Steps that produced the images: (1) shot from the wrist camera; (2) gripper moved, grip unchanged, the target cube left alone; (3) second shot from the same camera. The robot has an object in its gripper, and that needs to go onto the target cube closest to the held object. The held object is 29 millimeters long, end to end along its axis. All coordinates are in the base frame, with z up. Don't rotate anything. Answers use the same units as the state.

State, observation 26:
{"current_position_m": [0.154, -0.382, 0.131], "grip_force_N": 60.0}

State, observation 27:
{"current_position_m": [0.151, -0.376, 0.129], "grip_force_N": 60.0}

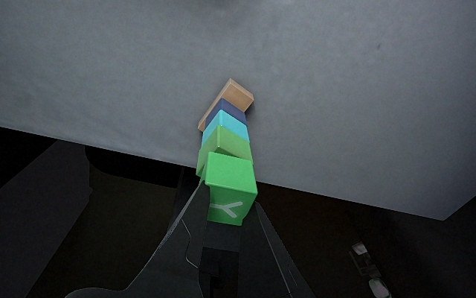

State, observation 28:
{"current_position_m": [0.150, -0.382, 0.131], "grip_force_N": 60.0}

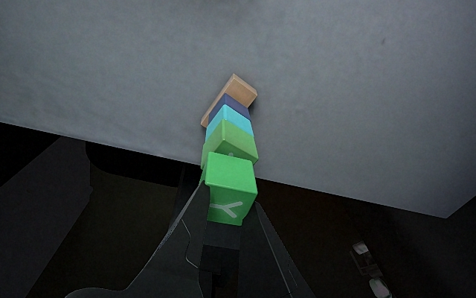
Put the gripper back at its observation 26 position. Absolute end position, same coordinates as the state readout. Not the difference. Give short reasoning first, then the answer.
Now at [0.150, -0.382, 0.131]
Move by [0.004, 0.000, 0.000]
x: 0.150 + 0.004 = 0.154
y: -0.382 + 0.000 = -0.382
z: 0.131 + 0.000 = 0.131
Answer: [0.154, -0.382, 0.131]

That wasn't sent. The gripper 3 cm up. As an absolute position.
[0.150, -0.382, 0.161]

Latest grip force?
60.0 N
